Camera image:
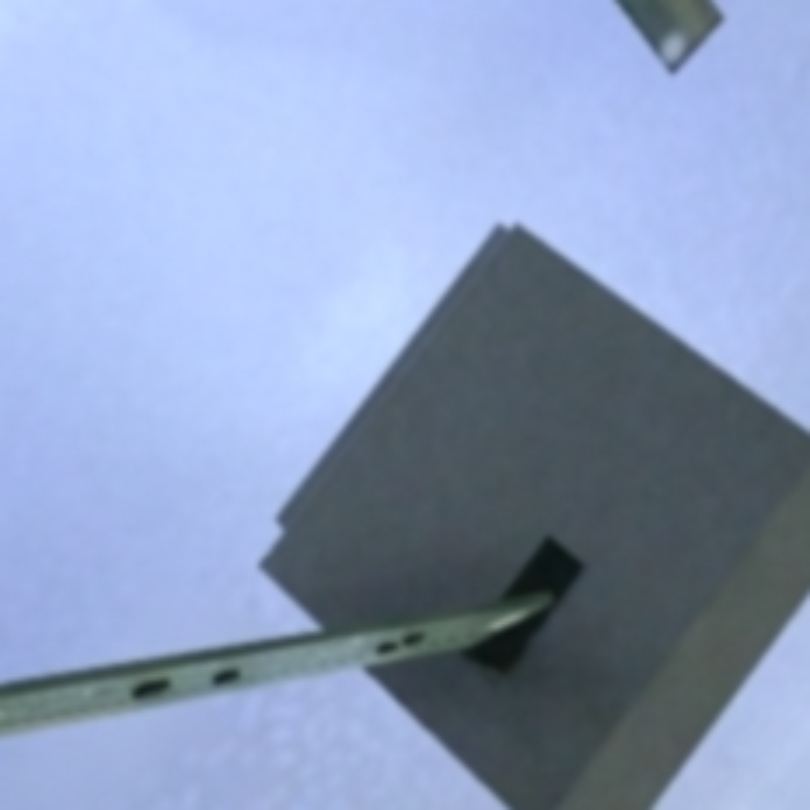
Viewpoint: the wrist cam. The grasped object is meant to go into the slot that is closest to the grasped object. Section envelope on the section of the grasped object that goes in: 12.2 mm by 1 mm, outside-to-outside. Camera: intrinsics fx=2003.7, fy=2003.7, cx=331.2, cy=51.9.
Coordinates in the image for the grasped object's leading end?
(509, 619)

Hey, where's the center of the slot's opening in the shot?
(521, 610)

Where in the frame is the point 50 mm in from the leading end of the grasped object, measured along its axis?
(226, 670)

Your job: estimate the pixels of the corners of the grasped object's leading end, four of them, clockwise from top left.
(466, 636), (550, 592), (554, 601), (469, 645)

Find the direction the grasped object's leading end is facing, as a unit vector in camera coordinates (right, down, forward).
[0.59, 0.13, 0.80]

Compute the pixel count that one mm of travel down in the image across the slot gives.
9.1

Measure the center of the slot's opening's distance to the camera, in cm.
23.5 cm

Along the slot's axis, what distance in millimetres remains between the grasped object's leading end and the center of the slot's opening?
3.8 mm

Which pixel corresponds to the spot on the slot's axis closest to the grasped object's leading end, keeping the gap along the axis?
(508, 604)

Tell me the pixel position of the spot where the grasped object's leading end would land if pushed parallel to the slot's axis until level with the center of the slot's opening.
(522, 625)

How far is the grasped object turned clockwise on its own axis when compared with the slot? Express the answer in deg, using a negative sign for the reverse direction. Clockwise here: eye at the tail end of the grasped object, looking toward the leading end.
30

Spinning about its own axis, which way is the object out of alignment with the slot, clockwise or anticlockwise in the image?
It's out clockwise.

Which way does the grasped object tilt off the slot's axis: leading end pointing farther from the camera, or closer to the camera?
Closer

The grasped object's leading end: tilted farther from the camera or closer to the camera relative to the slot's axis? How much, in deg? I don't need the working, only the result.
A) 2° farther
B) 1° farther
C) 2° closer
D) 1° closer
C

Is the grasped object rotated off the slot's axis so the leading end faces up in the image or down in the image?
Up

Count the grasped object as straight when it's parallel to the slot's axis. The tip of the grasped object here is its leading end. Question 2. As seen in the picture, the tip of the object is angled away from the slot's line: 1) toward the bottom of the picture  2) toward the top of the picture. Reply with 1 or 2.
2

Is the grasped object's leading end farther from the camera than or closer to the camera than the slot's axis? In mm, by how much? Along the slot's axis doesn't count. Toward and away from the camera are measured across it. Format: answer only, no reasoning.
Closer, 0.8 mm
